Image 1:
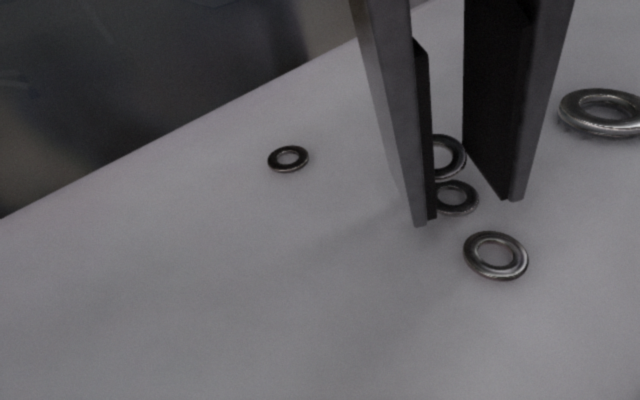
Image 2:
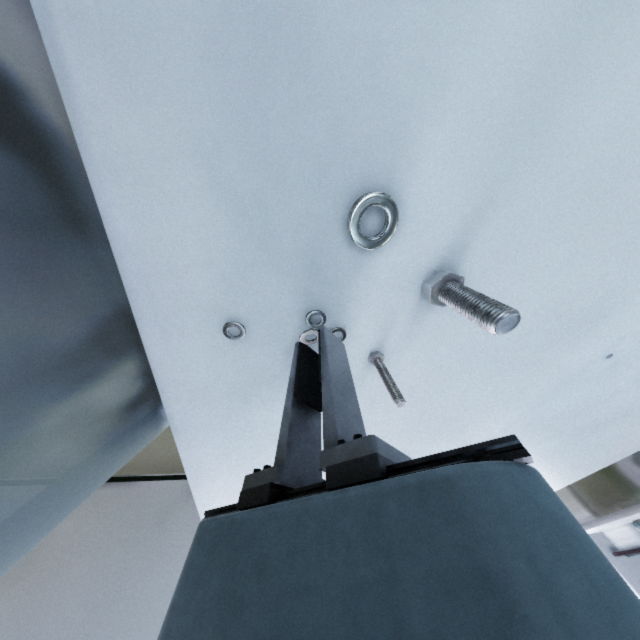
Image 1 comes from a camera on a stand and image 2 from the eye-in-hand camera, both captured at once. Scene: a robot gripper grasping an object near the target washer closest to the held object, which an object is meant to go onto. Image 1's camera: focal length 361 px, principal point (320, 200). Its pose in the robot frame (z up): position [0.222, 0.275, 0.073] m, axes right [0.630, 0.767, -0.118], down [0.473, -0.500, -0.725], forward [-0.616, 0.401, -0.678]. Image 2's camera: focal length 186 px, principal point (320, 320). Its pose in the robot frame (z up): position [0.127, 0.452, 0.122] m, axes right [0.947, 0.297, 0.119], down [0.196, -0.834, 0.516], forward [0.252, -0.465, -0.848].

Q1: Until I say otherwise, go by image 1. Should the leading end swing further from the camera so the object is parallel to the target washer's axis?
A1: no
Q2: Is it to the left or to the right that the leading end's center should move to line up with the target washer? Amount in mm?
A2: right, 7.3 mm
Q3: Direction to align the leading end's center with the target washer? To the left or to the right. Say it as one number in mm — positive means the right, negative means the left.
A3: 7.3
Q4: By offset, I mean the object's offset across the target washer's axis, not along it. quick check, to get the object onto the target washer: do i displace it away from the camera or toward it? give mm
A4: away from the camera, 2.8 mm
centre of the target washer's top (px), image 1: (451, 195)
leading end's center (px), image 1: (436, 158)
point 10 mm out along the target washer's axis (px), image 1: (455, 175)
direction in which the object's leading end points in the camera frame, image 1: [0.22, 0.49, 0.85]
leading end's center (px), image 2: (310, 336)
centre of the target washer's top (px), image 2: (315, 320)
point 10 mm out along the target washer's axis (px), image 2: (317, 325)
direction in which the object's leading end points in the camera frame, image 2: [-0.18, -0.74, 0.65]
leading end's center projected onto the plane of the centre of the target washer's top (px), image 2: (309, 324)
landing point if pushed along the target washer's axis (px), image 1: (431, 197)
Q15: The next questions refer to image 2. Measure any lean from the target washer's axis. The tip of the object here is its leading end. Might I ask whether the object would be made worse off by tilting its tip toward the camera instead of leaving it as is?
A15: Yes
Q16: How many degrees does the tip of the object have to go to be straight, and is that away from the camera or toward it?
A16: 18°, away from the camera
